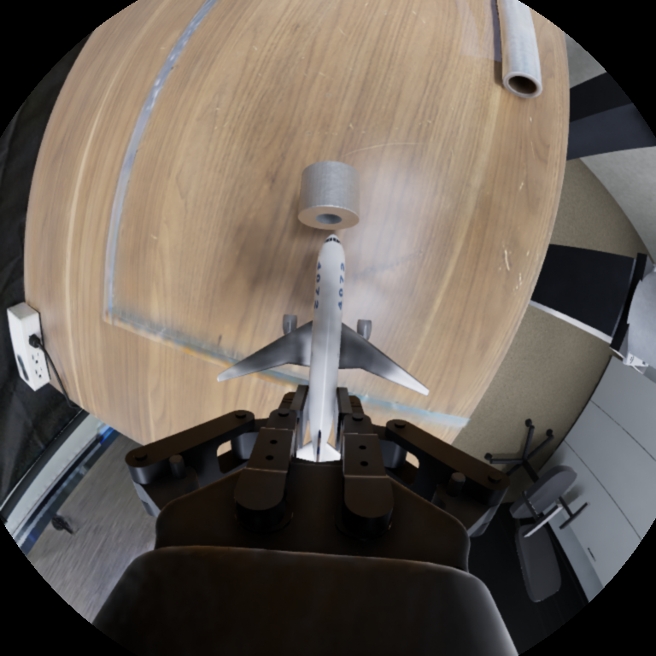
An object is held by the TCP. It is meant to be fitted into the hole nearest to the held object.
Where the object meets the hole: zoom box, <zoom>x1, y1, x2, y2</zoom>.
<zoom>250, 190, 380, 320</zoom>
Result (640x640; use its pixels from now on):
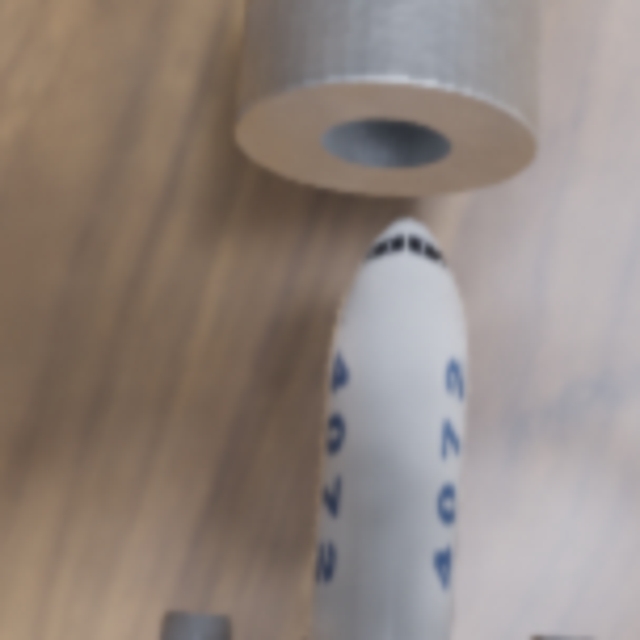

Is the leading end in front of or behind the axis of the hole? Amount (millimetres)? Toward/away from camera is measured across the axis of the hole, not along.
1 mm in front
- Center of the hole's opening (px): [386, 144]
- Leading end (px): [408, 218]
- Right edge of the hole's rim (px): [451, 148]
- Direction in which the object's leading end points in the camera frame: [0.07, -1.00, -0.01]
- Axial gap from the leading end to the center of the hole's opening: 10 mm
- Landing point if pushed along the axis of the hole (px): [412, 144]
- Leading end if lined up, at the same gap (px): [381, 219]
